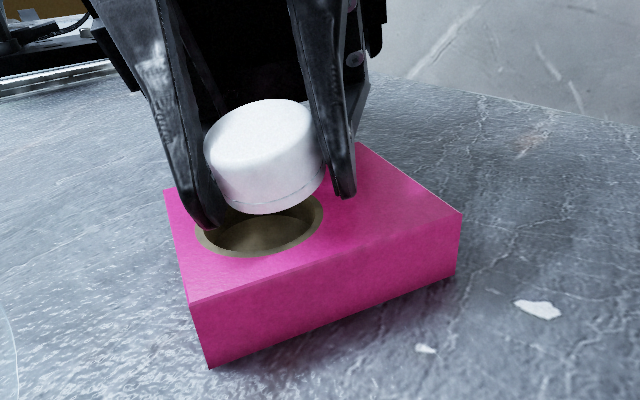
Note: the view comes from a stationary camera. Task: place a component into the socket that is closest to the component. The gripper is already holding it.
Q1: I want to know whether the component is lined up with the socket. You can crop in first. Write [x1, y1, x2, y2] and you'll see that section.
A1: [120, 20, 410, 310]
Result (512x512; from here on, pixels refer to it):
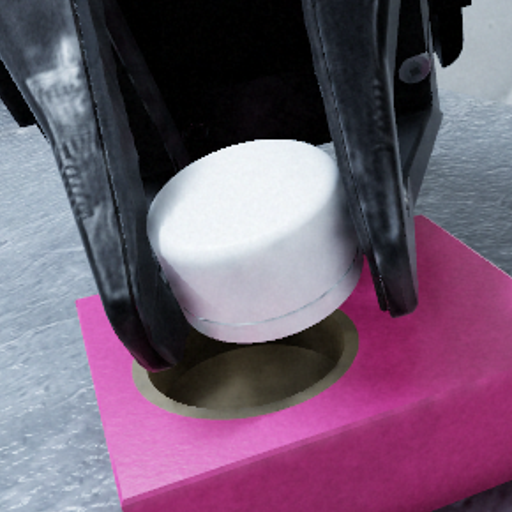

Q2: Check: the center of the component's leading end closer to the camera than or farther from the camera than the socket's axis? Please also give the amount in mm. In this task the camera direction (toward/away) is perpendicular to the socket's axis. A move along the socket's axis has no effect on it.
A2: 3.6 mm farther

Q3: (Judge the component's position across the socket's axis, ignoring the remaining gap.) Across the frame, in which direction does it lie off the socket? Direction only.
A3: right

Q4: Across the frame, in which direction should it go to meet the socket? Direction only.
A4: left

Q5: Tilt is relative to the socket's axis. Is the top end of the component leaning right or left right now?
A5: Left

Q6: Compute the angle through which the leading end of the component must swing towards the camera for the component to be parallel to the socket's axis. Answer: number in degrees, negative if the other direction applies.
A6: 11
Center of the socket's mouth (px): (246, 347)
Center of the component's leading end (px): (271, 275)
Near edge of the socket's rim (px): (253, 406)
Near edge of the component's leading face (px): (286, 337)
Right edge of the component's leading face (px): (361, 249)
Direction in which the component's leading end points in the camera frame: [0.20, 0.70, 0.68]
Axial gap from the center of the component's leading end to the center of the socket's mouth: 10.4 mm
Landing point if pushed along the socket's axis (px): (279, 330)
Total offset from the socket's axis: 6.7 mm
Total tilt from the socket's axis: 15 deg
